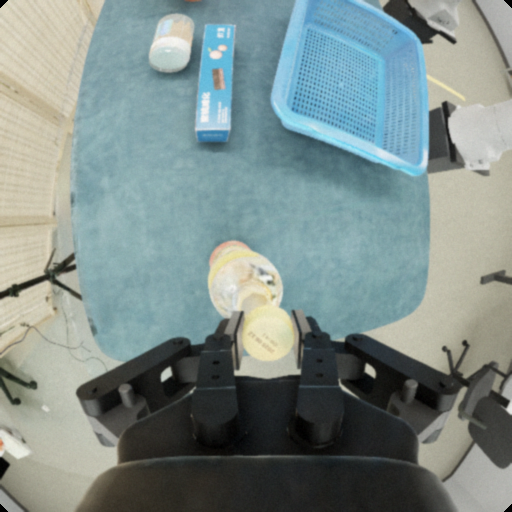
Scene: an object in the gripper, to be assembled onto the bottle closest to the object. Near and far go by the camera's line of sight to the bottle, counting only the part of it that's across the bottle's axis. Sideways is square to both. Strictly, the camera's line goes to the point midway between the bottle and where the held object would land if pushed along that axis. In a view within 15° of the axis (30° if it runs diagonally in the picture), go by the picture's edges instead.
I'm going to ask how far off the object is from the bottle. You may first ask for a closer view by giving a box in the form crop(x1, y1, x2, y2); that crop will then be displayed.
crop(200, 260, 300, 360)
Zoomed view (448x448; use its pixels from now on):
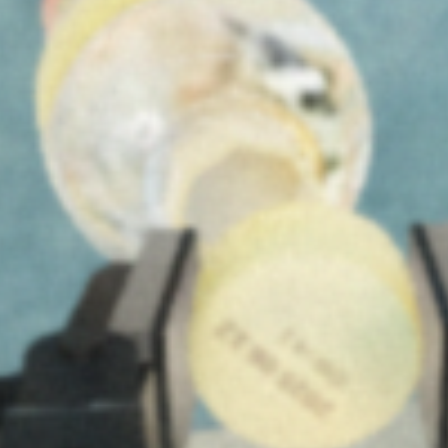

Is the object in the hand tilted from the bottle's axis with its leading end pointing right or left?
right

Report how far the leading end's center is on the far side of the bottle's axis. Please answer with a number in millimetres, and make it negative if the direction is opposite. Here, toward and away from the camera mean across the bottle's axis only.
5.9

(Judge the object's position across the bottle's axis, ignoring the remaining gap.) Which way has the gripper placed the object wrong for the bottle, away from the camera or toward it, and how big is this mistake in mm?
Away from the camera, 5.9 mm.

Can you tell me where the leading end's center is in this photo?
(304, 304)

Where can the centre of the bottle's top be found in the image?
(250, 214)

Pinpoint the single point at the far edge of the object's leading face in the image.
(349, 389)

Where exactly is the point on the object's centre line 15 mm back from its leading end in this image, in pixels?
(305, 353)

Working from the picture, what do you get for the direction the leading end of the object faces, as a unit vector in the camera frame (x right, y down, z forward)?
[0.04, -0.15, 0.99]

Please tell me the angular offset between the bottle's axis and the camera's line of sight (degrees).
22°

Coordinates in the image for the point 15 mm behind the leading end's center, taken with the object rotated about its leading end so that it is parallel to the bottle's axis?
(330, 350)

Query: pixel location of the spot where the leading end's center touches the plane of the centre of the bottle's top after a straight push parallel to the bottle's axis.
(270, 241)

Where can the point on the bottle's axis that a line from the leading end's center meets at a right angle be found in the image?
(281, 273)
